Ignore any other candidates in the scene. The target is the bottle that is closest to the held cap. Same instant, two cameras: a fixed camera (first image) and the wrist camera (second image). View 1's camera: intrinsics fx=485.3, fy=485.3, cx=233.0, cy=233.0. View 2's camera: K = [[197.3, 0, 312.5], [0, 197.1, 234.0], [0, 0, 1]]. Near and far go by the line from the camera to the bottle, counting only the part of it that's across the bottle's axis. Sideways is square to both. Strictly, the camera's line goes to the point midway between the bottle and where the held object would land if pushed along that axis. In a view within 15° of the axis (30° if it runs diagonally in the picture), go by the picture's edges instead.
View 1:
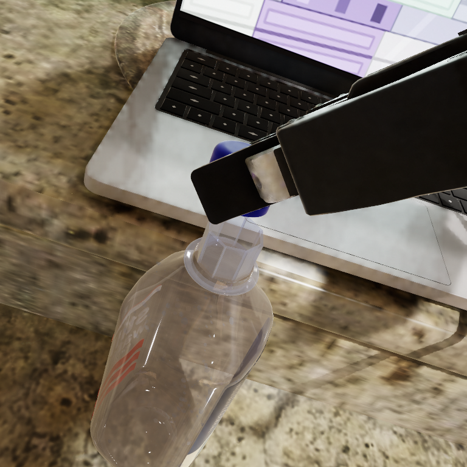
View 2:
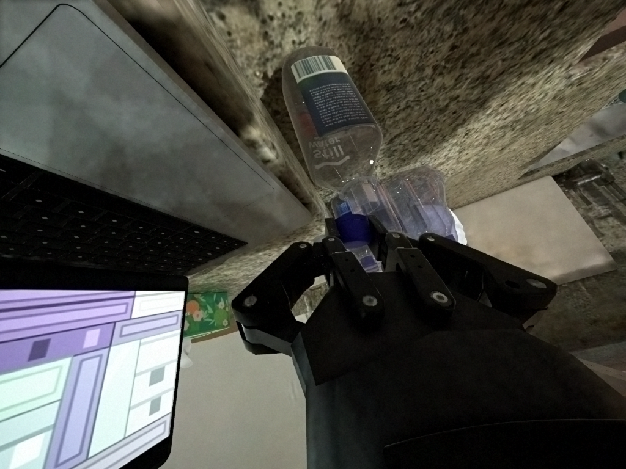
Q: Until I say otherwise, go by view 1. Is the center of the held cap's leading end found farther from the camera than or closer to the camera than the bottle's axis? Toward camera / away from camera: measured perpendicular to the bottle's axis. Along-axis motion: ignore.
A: farther
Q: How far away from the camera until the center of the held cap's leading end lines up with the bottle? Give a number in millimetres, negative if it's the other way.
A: -14.9
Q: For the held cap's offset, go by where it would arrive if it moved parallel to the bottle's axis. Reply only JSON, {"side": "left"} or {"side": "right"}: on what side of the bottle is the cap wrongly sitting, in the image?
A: {"side": "left"}
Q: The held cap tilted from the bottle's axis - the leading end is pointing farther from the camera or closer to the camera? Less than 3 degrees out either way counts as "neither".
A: closer
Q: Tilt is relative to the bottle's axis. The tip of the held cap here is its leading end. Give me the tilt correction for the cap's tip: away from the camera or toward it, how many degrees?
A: Away from the camera, 12.6°
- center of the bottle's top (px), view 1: [236, 231]
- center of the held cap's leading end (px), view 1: [234, 198]
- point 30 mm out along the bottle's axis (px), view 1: [262, 170]
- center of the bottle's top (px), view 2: [366, 208]
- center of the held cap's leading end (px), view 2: [349, 221]
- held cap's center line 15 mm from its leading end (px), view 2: [352, 238]
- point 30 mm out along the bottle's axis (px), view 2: [381, 242]
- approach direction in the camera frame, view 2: [-0.27, -0.89, 0.37]
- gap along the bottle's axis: 3.2 mm
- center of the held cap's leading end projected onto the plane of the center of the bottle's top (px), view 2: [348, 218]
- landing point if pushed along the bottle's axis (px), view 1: [231, 204]
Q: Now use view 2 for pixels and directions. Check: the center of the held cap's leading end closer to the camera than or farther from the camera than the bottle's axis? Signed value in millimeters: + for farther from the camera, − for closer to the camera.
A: 3.5
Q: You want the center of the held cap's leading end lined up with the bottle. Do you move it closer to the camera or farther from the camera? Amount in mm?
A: 3.5 mm closer
